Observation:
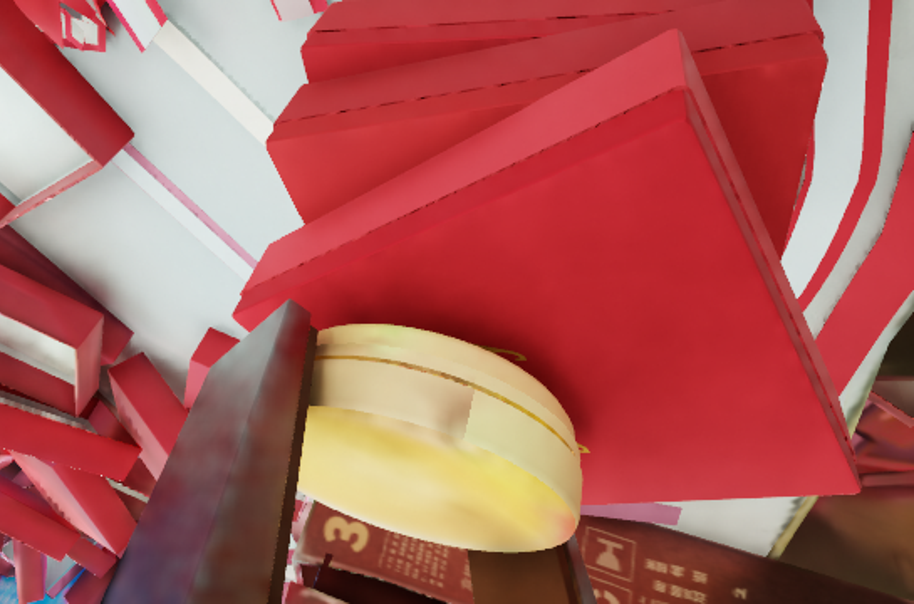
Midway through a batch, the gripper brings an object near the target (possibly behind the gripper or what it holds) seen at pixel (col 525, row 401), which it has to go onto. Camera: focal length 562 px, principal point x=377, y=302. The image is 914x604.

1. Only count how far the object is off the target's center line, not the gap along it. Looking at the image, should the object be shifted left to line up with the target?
No

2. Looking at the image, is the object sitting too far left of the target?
Yes

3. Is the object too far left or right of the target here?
left

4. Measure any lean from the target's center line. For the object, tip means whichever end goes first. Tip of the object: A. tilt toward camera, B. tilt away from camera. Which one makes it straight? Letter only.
B

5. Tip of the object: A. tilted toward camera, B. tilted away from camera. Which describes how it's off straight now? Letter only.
A

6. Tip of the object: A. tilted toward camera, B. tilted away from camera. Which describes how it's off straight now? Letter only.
A

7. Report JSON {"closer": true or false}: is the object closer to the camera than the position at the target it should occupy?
{"closer": true}

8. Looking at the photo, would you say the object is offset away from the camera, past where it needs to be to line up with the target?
No

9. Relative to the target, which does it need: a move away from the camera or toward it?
away
